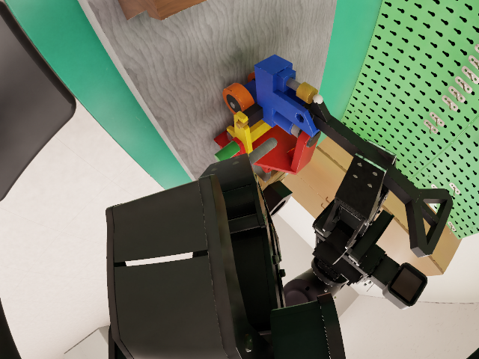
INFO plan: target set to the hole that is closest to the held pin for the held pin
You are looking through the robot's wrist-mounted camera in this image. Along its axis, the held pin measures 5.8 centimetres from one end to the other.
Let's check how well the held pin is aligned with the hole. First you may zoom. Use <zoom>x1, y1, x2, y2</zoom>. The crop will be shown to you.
<zoom>220, 80, 320, 180</zoom>
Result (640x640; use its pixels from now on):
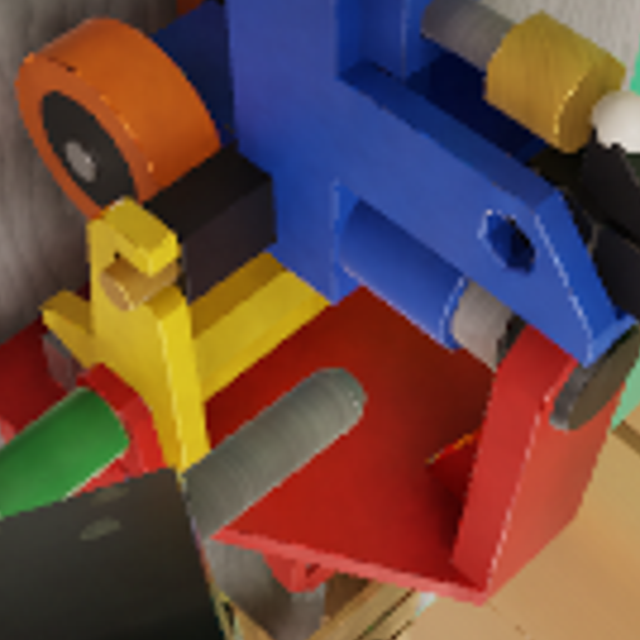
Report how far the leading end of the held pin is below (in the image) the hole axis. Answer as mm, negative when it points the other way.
2.1
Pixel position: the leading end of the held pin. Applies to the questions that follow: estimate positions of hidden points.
[348, 387]
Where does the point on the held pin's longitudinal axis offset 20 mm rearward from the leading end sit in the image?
[230, 478]
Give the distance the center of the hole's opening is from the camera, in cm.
18.7 cm
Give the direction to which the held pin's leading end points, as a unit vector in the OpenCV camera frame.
[0.75, -0.60, 0.28]
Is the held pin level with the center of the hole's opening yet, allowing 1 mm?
no
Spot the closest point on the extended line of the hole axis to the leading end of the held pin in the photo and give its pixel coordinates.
[336, 375]
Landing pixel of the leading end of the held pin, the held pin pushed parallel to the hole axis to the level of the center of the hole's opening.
[518, 254]
